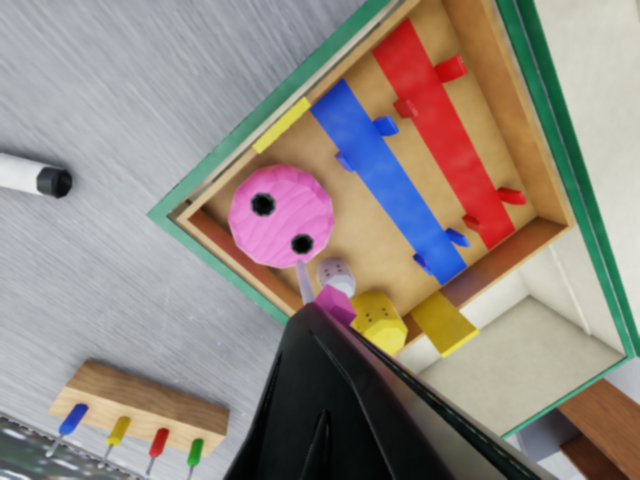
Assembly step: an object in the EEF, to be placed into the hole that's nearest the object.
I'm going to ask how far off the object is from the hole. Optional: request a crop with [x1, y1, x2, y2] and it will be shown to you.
[240, 200, 340, 300]
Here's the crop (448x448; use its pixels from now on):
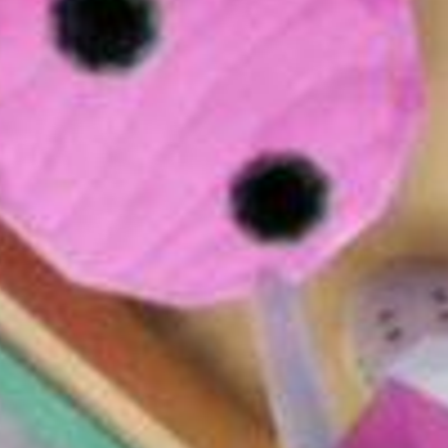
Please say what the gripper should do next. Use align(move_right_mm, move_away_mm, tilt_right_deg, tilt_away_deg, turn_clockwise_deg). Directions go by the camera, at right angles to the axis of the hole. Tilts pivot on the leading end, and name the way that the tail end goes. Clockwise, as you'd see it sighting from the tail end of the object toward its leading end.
align(2.9, -3.3, -2, 1, 0)
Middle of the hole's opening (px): x=279, y=199
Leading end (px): x=264, y=272
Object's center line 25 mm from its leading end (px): x=302, y=418
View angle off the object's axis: 26°
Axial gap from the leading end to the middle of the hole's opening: 8.3 mm
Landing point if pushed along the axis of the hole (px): x=257, y=235
